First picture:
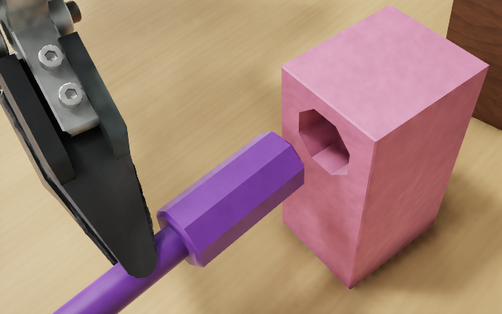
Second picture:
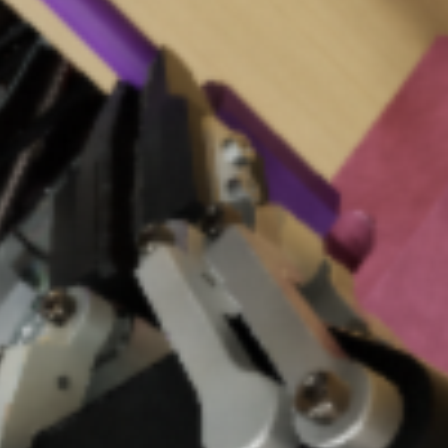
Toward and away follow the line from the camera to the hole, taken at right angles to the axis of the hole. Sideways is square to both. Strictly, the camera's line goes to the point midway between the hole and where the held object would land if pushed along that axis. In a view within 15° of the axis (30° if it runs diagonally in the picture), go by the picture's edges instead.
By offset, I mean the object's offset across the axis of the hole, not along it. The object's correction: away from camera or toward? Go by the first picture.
Toward the camera.

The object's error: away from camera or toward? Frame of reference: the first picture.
Away from the camera.

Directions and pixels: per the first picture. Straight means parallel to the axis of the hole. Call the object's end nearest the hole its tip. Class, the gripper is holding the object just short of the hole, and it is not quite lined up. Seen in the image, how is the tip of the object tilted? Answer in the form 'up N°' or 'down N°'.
up 5°

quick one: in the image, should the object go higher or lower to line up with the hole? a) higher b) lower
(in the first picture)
b

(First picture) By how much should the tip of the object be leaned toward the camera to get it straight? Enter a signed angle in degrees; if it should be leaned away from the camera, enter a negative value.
2°

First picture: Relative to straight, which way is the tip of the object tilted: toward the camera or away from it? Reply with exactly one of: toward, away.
away

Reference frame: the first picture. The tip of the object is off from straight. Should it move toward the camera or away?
toward
